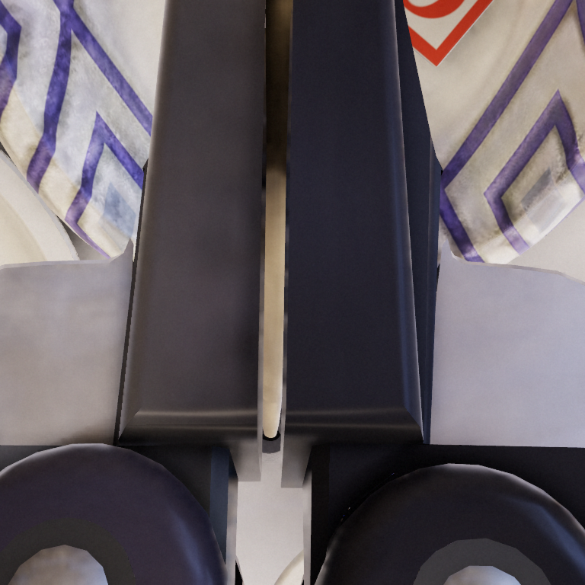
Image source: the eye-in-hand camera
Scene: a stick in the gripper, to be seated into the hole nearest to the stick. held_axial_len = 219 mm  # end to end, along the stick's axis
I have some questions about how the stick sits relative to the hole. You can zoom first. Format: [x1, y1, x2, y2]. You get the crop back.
[220, 380, 320, 480]
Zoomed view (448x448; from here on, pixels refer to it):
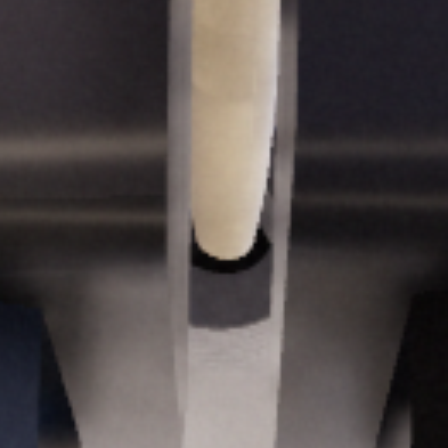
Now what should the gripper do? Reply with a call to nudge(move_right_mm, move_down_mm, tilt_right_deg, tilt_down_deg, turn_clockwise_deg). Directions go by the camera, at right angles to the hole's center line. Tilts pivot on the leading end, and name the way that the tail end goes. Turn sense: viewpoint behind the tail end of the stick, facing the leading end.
nudge(-0.3, -2.4, 0, -1, 0)
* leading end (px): (225, 236)
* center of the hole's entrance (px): (220, 220)
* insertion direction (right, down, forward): [-0.04, 0.38, 0.92]
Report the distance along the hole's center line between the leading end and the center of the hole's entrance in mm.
Can't tell exactly when looking along the axis: roughly 0 to 19 mm. A look from the side would help.
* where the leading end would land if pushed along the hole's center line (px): (224, 254)
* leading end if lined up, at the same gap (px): (221, 201)
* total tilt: 1°
